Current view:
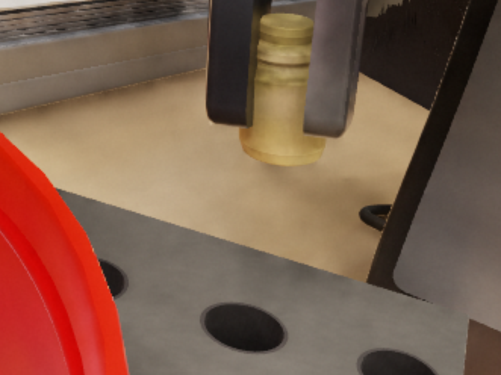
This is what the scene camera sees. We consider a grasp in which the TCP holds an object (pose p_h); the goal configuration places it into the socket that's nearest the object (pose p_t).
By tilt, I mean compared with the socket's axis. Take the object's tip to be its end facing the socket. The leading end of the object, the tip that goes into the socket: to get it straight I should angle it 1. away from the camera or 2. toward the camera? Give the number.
1

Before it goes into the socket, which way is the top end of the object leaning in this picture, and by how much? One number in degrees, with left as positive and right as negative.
10°

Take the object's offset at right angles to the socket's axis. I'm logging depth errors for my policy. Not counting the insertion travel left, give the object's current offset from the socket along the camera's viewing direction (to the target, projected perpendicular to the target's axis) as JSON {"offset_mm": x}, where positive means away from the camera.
{"offset_mm": 3}
